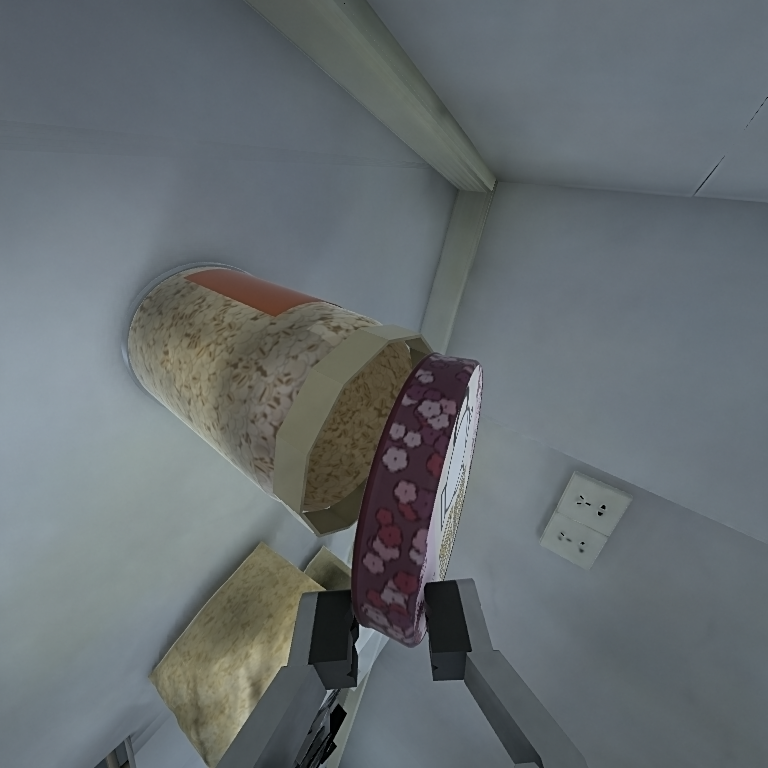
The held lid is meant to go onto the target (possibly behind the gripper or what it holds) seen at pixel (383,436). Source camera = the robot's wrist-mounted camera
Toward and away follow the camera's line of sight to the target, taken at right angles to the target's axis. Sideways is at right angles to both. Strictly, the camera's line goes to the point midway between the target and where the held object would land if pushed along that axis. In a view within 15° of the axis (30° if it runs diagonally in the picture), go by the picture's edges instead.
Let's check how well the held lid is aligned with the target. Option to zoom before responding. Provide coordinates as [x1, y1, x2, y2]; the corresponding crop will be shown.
[180, 220, 610, 650]
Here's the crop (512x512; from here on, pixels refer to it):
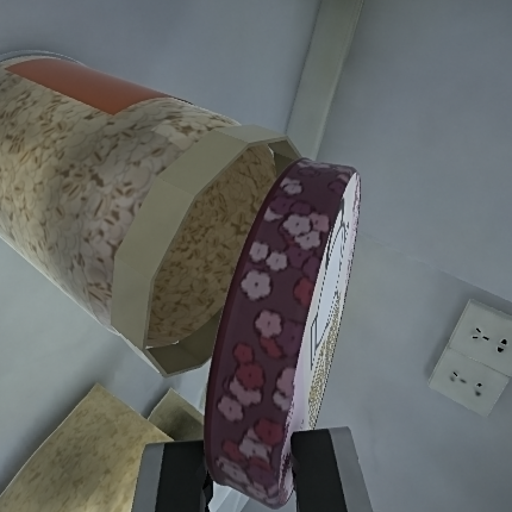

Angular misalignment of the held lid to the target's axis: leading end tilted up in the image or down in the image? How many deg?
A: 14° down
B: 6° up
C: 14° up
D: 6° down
A

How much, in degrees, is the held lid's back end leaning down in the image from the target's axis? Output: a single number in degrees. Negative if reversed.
-14

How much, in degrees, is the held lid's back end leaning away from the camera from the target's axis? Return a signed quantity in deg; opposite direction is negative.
2

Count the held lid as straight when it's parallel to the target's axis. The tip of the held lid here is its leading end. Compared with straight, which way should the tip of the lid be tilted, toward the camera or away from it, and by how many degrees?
Away from the camera, 2°
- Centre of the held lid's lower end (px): (276, 305)
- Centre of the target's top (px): (242, 258)
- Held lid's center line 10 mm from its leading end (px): (305, 314)
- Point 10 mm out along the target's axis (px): (264, 270)
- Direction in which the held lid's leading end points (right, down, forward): [-0.91, -0.18, 0.38]
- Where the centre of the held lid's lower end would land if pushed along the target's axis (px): (231, 278)
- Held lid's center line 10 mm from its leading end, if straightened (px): (302, 321)
